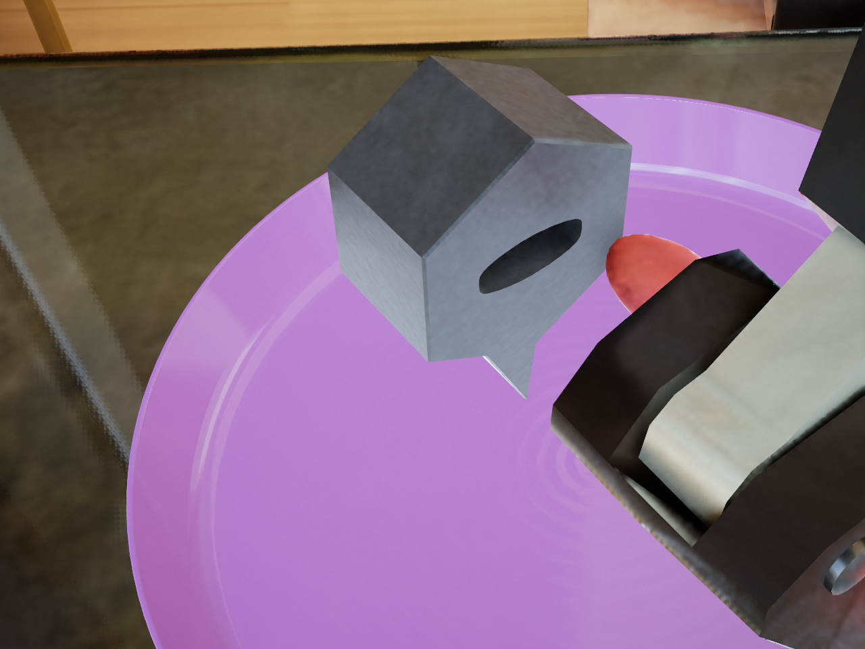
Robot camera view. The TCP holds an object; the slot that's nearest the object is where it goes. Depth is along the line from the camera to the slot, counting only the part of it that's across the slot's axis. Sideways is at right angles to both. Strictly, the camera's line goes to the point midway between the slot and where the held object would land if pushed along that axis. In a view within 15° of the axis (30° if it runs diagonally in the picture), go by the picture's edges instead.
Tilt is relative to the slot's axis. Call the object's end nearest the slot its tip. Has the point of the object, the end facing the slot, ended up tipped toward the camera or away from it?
Toward the camera
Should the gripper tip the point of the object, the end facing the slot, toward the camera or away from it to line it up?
Away from it
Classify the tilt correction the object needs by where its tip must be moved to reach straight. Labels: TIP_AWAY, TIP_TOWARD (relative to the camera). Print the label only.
TIP_AWAY
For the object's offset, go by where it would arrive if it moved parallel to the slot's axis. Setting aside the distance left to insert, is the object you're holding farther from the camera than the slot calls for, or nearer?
Farther
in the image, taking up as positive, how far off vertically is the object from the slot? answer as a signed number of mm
+13 mm
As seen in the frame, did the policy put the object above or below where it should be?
Above
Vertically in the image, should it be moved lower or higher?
Lower
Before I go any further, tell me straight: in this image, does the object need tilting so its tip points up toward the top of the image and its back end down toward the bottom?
No
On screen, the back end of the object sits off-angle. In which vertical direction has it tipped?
Down
